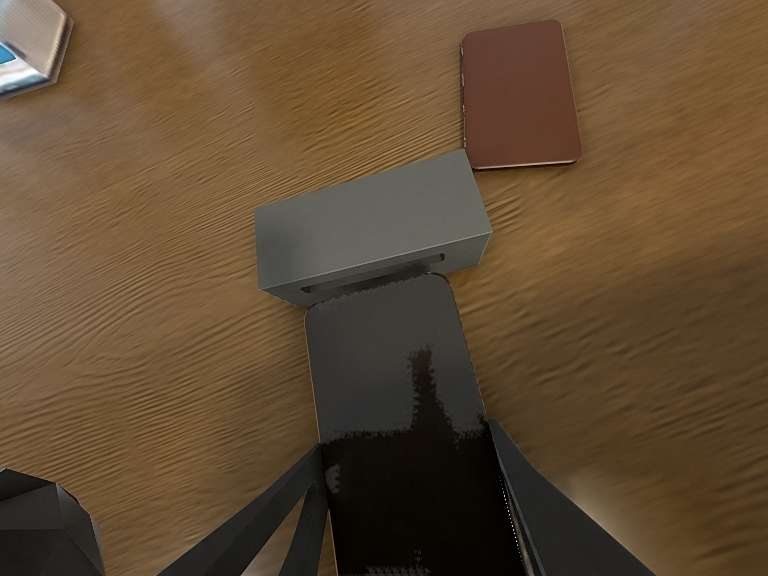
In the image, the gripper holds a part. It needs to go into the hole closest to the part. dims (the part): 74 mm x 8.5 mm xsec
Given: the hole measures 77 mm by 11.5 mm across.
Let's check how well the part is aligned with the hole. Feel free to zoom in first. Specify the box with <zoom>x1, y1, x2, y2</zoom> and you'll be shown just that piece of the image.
<zoom>100, 106, 570, 576</zoom>
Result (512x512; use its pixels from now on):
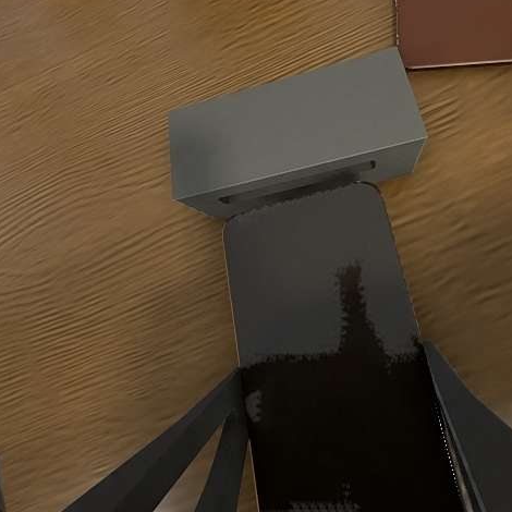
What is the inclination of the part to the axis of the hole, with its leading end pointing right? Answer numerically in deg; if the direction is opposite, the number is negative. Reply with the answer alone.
-1
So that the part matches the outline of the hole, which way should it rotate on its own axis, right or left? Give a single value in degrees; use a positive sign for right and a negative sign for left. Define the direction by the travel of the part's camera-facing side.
+7
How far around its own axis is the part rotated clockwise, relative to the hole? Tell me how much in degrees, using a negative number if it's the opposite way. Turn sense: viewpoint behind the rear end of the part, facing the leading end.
-7
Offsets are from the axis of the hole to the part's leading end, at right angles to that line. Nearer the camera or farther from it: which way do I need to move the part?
Farther from it.
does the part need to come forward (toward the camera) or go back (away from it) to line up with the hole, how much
back, 8 mm
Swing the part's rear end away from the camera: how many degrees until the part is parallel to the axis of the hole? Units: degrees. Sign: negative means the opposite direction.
-4
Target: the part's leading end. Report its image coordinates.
(295, 199)
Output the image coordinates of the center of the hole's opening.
(296, 183)
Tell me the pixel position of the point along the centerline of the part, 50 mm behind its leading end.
(318, 317)
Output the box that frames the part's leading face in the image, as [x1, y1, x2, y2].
[229, 178, 368, 217]
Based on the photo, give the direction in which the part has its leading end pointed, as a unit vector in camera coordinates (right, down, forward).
[-0.20, -0.95, 0.24]
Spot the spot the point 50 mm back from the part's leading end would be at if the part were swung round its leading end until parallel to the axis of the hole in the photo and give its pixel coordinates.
(317, 318)
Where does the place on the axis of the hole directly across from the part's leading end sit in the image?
(300, 204)
